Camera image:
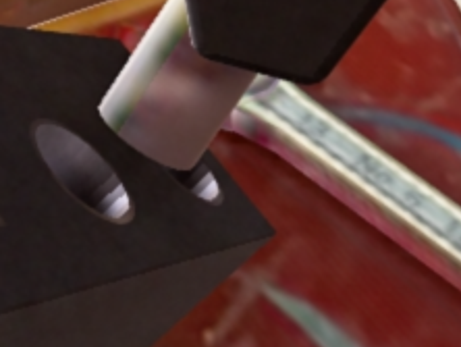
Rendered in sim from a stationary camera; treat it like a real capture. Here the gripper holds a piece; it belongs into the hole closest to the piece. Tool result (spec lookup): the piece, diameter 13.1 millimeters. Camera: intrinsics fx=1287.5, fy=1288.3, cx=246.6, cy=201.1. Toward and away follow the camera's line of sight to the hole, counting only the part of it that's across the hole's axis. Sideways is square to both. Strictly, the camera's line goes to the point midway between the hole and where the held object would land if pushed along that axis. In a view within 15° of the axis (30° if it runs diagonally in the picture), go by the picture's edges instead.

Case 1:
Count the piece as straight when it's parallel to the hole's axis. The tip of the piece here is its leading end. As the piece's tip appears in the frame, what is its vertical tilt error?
Tip tilted down
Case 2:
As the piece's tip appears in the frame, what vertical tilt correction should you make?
Tip tilted up
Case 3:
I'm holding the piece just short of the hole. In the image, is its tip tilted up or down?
Down
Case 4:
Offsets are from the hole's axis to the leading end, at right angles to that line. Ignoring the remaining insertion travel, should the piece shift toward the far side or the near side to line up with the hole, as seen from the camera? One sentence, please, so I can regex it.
It should shift toward the near side.
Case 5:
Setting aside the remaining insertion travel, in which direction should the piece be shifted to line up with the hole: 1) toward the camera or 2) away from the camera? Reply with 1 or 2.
1
